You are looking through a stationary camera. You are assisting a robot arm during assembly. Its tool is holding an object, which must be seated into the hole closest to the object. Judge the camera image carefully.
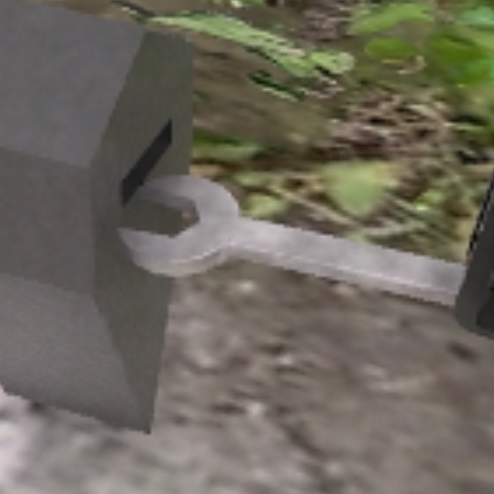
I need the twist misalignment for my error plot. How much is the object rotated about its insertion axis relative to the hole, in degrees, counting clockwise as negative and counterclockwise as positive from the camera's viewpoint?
9°
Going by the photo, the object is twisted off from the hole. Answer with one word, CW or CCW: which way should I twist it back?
CW
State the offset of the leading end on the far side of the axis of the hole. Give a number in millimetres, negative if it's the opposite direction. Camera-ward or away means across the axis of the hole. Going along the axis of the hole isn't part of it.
-9.6
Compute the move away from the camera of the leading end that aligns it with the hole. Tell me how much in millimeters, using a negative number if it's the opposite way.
9.6
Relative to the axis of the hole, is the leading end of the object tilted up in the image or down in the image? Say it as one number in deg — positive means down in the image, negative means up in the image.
2
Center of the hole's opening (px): (147, 161)
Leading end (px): (128, 212)
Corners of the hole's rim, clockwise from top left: (172, 116), (171, 143), (121, 211), (120, 183)
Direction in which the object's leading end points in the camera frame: [-0.97, -0.21, 0.15]
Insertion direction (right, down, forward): [-0.96, -0.24, 0.14]
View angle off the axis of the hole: 71°
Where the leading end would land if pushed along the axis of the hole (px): (118, 210)
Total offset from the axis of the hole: 14.1 mm
